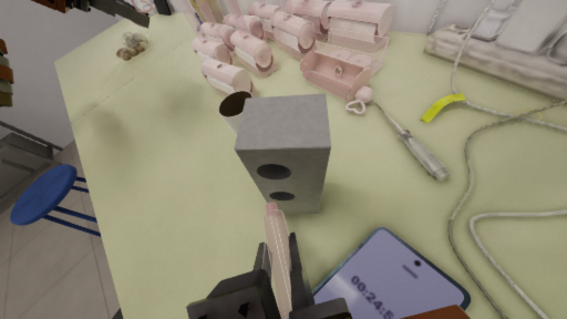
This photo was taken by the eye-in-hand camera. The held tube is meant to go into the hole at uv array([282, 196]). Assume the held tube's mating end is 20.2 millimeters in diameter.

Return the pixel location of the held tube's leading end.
(270,204)

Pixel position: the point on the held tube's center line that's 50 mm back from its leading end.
(283,262)

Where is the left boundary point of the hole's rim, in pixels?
(269,195)

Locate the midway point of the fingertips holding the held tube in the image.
(280,245)

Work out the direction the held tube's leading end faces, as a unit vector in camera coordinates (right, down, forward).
[-0.24, -0.80, 0.54]

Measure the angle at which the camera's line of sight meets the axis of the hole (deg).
71 deg

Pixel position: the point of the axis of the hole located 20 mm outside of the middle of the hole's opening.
(280,219)

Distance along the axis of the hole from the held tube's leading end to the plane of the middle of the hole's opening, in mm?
4 mm

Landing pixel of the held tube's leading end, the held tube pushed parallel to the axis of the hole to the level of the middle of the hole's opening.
(270,200)

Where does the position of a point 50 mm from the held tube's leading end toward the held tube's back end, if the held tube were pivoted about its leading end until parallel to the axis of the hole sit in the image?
(265,264)

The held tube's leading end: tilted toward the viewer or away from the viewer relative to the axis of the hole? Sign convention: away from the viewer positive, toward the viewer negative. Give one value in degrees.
4

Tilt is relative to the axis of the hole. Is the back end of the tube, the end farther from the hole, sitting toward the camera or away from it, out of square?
Toward the camera

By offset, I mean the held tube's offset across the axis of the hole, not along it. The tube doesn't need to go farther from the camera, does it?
No, it doesn't.

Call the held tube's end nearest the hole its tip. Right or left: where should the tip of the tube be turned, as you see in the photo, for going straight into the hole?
right
